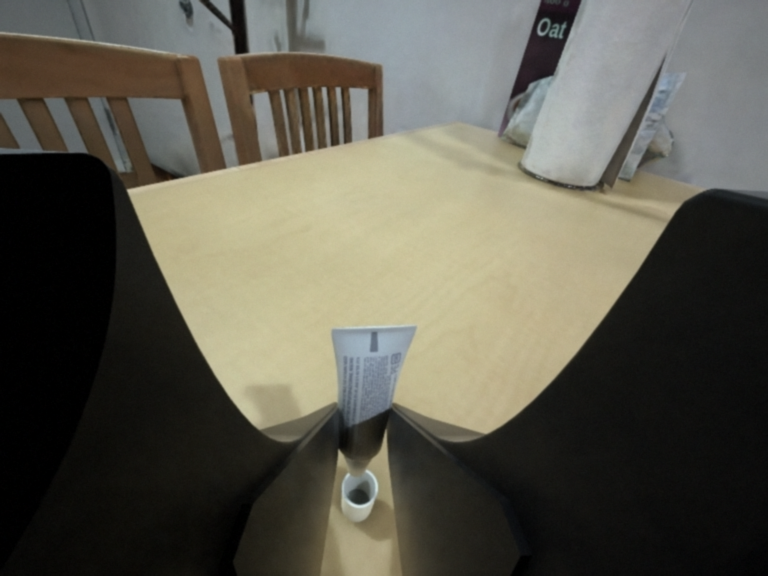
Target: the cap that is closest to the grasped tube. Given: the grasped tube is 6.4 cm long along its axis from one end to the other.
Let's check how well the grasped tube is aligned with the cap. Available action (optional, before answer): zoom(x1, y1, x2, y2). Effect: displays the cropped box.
zoom(290, 400, 430, 540)
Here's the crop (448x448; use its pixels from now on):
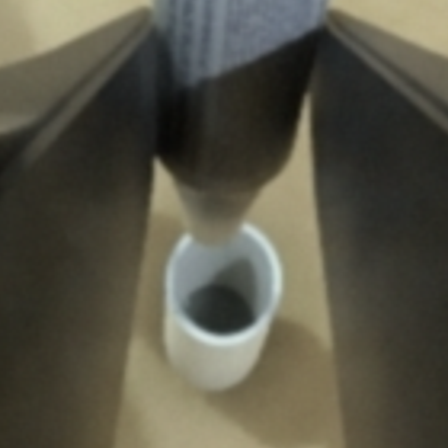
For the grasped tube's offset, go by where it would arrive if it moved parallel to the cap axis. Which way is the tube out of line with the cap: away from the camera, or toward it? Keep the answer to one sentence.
It is out of line toward the camera.
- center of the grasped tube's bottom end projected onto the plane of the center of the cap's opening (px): (199, 294)
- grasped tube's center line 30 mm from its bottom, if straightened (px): (237, 85)
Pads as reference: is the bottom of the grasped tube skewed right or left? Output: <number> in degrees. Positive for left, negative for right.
3
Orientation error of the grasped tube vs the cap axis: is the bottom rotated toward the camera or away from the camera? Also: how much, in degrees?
toward, 10 deg
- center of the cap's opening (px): (224, 278)
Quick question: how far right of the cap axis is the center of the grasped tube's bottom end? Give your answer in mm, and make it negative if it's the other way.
-3
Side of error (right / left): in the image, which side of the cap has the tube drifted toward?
Left
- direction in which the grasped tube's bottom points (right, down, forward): [-0.12, 0.88, 0.46]
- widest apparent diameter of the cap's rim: 108 px
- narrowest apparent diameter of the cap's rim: 98 px
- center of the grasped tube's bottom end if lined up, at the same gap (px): (239, 206)
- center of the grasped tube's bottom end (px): (212, 222)
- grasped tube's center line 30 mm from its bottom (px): (237, 38)
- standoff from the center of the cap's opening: 21 mm
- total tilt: 10 deg
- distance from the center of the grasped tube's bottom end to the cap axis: 4 mm
